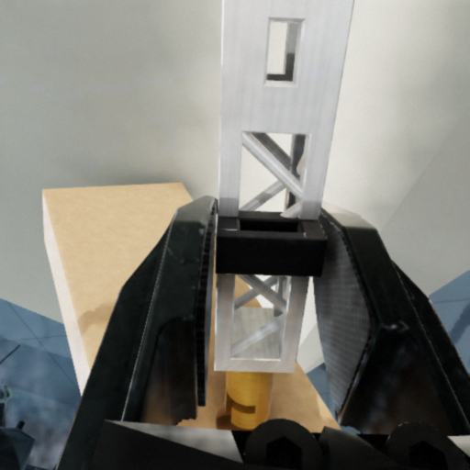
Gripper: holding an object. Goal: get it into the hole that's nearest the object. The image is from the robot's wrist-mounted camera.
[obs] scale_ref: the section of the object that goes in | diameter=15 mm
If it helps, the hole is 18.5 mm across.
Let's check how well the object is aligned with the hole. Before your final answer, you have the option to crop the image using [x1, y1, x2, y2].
[160, 260, 370, 470]
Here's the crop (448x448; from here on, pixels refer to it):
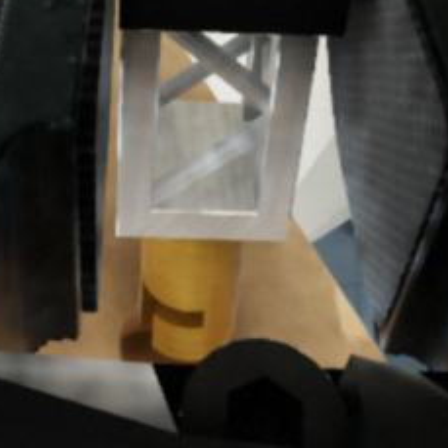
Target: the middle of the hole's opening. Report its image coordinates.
(176, 348)
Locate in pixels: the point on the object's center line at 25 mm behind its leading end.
(196, 204)
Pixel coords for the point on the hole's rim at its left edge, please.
(119, 341)
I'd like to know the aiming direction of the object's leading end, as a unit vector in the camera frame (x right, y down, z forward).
[-0.04, 0.88, 0.48]
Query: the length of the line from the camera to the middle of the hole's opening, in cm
14.5 cm
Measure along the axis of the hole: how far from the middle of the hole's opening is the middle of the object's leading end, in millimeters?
5.0 mm
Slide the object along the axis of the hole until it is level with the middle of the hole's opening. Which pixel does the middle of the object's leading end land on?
(177, 335)
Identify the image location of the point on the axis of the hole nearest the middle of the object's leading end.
(185, 334)
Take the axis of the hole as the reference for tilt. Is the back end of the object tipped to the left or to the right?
left
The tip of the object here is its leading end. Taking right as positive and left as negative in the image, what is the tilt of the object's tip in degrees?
13°
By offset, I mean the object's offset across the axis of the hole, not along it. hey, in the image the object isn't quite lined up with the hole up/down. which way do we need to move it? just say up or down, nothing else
down
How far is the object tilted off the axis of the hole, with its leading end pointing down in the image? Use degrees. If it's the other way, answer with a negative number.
11
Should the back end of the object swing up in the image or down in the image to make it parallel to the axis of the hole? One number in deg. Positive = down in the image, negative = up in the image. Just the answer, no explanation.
11
